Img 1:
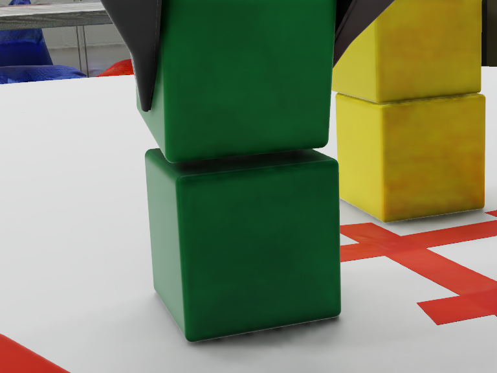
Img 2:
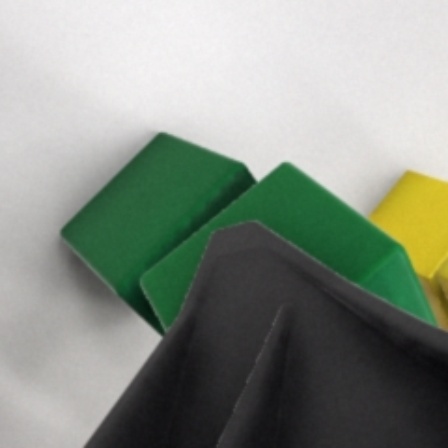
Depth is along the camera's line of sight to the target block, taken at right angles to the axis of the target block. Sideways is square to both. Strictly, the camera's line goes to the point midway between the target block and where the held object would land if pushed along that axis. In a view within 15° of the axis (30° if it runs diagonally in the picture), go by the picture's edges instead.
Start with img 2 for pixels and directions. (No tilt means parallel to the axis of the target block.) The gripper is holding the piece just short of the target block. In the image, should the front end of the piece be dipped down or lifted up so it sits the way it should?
down
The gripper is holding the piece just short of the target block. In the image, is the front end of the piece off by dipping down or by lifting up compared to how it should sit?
up
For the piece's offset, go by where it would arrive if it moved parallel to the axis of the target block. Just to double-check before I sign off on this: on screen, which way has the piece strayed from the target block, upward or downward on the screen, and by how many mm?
Upward, 5.5 mm
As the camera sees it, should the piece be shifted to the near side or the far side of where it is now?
the near side
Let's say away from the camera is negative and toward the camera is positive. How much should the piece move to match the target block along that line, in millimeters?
+0.6 mm
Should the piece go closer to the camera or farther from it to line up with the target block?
Closer
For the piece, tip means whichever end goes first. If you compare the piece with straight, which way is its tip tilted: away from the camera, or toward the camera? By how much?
Away from the camera, 2 degrees
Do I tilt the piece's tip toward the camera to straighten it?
Yes.
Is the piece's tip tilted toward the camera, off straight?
No.
